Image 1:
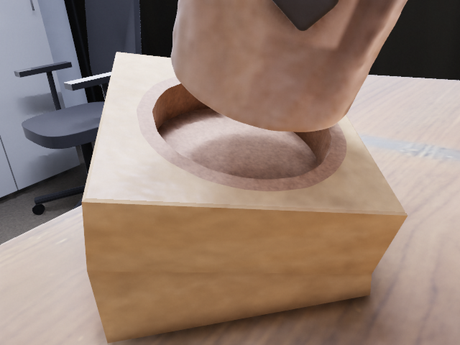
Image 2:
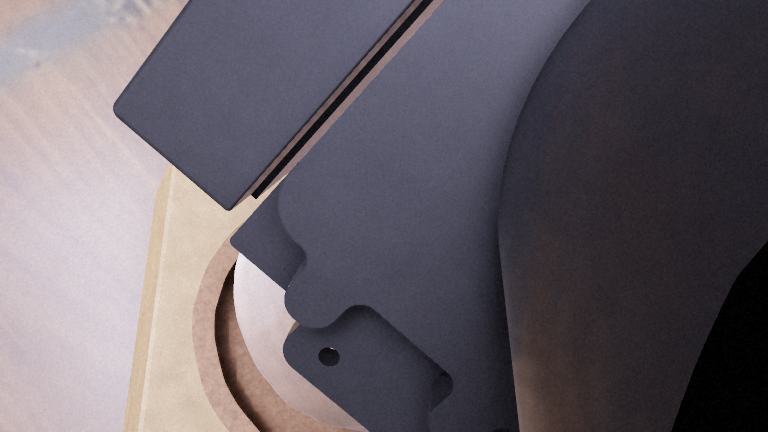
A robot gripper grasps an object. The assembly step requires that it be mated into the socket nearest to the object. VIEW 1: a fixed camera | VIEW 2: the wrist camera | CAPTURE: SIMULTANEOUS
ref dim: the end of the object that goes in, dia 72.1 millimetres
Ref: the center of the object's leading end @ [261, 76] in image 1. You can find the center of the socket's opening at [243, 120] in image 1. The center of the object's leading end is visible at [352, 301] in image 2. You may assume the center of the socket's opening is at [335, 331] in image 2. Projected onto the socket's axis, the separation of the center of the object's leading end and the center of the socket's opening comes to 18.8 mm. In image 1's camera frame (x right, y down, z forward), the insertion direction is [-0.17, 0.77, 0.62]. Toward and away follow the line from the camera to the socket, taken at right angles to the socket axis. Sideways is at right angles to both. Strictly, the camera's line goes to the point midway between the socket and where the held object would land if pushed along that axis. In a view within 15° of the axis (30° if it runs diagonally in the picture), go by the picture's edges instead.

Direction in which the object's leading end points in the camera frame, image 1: [-0.24, 0.71, 0.67]
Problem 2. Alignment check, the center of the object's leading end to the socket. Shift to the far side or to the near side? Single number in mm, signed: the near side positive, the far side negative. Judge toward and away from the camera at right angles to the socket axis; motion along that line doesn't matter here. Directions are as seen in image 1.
+3.8
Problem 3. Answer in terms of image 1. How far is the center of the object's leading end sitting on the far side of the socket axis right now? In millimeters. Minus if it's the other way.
+3.8
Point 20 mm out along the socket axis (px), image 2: [364, 315]
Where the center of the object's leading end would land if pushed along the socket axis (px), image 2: [327, 317]
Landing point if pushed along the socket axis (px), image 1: [251, 117]
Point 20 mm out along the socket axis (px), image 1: [253, 76]
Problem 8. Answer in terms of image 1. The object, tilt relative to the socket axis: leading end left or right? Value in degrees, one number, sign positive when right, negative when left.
-4.6
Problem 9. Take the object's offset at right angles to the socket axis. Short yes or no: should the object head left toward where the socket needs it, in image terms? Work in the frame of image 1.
Yes
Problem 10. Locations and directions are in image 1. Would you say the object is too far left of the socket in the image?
No
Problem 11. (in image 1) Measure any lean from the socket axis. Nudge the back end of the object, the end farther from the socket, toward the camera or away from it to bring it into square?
Away from it
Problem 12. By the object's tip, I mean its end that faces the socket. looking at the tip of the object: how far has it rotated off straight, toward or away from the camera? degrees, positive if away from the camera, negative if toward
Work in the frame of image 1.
+3.5°
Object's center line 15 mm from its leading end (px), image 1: [272, 40]
